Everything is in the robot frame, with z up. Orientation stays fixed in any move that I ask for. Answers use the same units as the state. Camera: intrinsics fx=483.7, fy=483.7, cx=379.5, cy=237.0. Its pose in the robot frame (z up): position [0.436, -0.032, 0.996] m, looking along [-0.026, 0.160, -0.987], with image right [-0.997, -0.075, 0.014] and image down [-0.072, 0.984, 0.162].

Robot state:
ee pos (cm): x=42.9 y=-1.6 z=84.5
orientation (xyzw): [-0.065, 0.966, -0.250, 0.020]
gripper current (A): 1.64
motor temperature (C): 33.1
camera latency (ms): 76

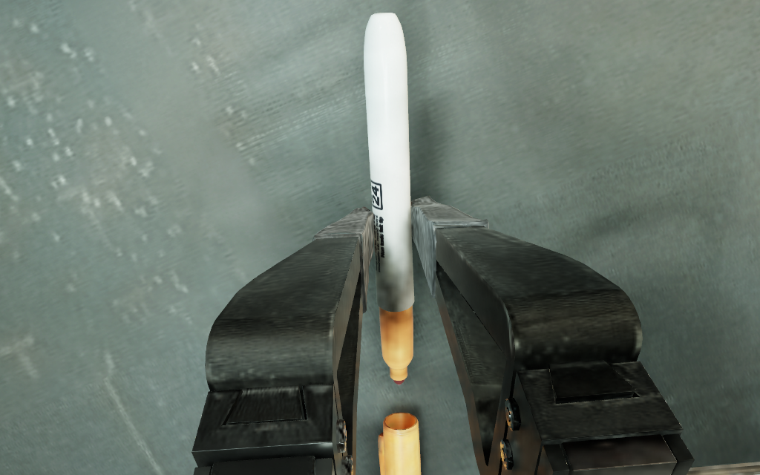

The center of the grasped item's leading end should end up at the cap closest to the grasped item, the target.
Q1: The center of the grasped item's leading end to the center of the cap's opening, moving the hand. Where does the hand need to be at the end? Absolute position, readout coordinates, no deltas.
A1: x=42.7 y=-0.2 z=84.5
